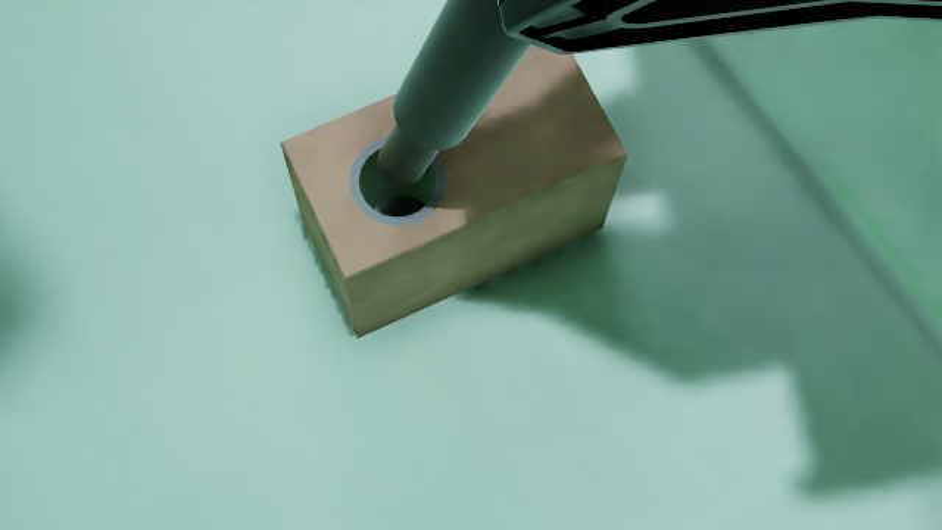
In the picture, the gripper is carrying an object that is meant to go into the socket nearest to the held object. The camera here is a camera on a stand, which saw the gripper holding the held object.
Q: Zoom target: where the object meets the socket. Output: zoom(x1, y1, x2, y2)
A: zoom(260, 60, 490, 290)
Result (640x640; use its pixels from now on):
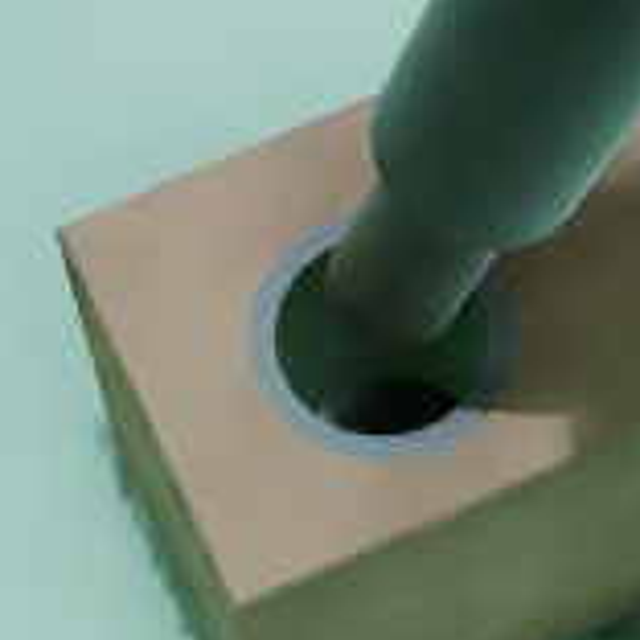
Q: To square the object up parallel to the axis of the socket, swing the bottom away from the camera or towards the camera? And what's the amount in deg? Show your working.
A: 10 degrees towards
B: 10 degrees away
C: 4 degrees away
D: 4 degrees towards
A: Bottom at (389, 289)
30 mm back along its center line: (511, 95)
If it were straight, that would be at (373, 63)
The difference has a component of 34.4 px towards the camera
At about 18.26 px/mm, that's 34.4 / 18.26 = 1.9 mm
Its rear end leans asin(1.9 / 30) = 4° that way, so its bottom points away from the camera
=> D
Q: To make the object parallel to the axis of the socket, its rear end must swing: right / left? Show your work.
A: Bottom at (389, 289)
30 mm back along its center line: (511, 95)
If it were straight, that would be at (373, 63)
The difference has a component of 135.6 px right
At about 20.01 px/mm, that's 135.6 / 20.01 = 6.8 mm
Its rear end leans asin(6.8 / 30) = 13° that way, so its bottom points left
=> Left
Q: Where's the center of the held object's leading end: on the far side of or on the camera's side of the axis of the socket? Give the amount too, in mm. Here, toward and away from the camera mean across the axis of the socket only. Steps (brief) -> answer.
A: Bottom at (389, 289), socket at (382, 334)
Gap along the axis ≈ 3.3 mm
Pushed straight in, it lands at (391, 310)
Its miss has a component of 23.4 px away from the camera
Scale that way ≈ 16.01 px/mm
Offset = 23.4 / 16.01 = 1.5 mm
=> Far side, 1.5 mm
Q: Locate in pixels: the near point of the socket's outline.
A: (390, 436)
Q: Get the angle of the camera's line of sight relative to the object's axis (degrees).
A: 22 degrees
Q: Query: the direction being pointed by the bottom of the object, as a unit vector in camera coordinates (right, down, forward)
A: [-0.25, 0.25, 0.93]
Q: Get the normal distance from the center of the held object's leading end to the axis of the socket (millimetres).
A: 1.6 mm
